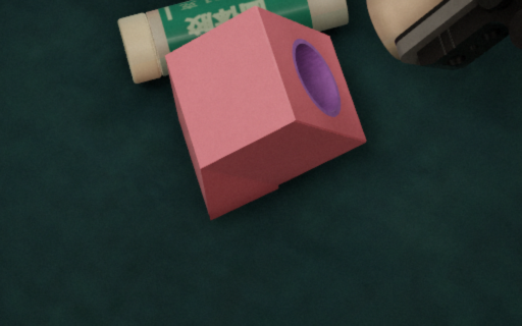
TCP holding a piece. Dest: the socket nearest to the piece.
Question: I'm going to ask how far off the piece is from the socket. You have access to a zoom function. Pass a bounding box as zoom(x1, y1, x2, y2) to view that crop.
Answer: zoom(242, 0, 522, 280)
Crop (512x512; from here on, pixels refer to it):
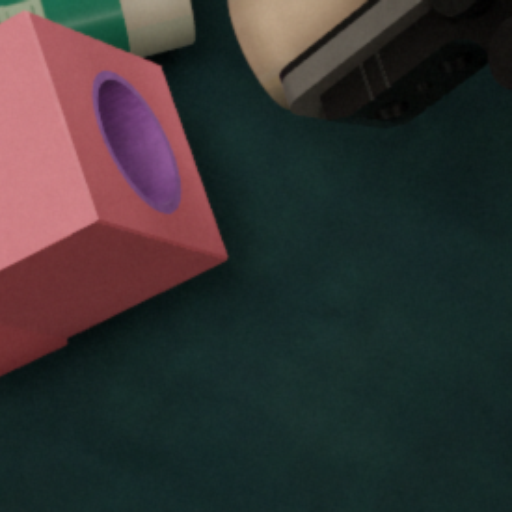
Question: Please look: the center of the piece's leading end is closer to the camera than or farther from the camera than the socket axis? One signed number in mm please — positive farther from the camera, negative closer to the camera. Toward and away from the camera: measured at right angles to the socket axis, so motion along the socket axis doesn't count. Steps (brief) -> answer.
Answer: Leading end at (262, 47), socket at (137, 141)
Gap along the axis ≈ 30.4 mm
Pushed straight in, it lands at (124, 119)
Its miss has a component of 1.1 px closer to the camera
Scale that way ≈ 1.99 px/mm
Offset = 1.1 / 1.99 = 0.6 mm
Final answer: -0.6
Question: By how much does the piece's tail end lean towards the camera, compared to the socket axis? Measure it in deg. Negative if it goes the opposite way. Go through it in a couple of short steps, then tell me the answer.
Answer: Leading end at (262, 47)
10 mm back along its center line: (310, 23)
If it were straight, that would be at (309, 22)
The difference has a component of 0.5 px farther from the camera
At about 1.67 px/mm, that's 0.5 / 1.67 = 0.3 mm
Its tail end leans asin(0.3 / 10) = 2° that way, so its leading end points closer to the camera
Final answer: -2
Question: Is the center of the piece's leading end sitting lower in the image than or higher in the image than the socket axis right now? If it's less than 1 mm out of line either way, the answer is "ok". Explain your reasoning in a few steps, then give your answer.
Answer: Leading end at (262, 47), socket at (137, 141)
Gap along the axis ≈ 30.4 mm
Pushed straight in, it lands at (124, 119)
Its miss has a component of 25.5 px up in the image
Scale that way ≈ 5.38 px/mm
Offset = 25.5 / 5.38 = 4.7 mm
Final answer: Higher
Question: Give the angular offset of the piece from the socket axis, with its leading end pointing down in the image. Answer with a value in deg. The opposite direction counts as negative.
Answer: -1
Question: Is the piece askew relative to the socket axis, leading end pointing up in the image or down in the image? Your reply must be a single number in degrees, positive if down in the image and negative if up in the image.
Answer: -1
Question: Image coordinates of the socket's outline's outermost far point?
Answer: (159, 130)
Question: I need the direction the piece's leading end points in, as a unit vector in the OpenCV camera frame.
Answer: [-0.83, 0.39, 0.40]
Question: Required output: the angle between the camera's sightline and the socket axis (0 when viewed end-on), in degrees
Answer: 68
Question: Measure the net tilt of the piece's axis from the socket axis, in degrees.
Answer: 2
